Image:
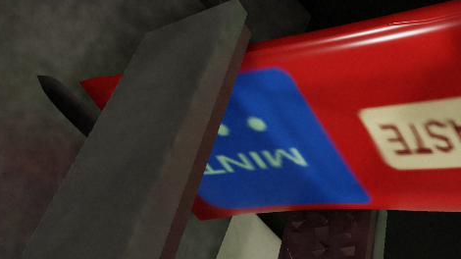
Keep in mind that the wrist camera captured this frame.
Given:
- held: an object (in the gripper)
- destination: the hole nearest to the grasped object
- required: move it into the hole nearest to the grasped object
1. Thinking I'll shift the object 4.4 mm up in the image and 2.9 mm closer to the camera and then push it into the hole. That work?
Not yet. Swing the object's back end 7 degrees up in the image and 2 degrees closer to the camera, pivoting on its leading end. Then make that move, and slide it straight in.
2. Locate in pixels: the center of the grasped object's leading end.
[143, 155]
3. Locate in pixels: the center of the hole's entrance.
[112, 145]
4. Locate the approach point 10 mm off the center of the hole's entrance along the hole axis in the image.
[139, 136]
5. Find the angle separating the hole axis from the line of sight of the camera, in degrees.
39
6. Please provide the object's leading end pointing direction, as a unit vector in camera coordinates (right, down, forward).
[-0.69, 0.14, 0.71]
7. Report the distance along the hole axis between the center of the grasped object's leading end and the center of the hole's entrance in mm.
5.7 mm
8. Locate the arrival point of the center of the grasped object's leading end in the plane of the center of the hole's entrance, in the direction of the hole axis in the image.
[128, 160]
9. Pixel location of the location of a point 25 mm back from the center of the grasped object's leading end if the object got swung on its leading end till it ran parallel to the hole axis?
[220, 131]
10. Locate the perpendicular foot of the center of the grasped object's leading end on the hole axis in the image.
[127, 140]
